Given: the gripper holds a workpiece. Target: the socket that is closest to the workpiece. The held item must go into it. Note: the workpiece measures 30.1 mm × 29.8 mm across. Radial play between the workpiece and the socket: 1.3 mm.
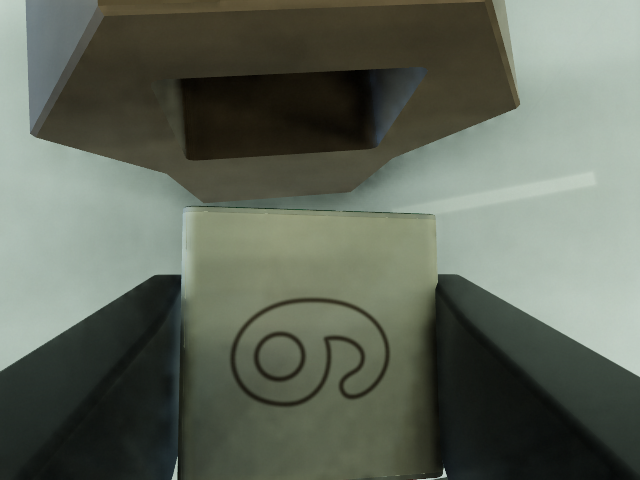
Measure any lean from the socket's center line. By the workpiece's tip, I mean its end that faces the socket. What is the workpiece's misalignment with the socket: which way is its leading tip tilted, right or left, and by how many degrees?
Right, 5.3 degrees
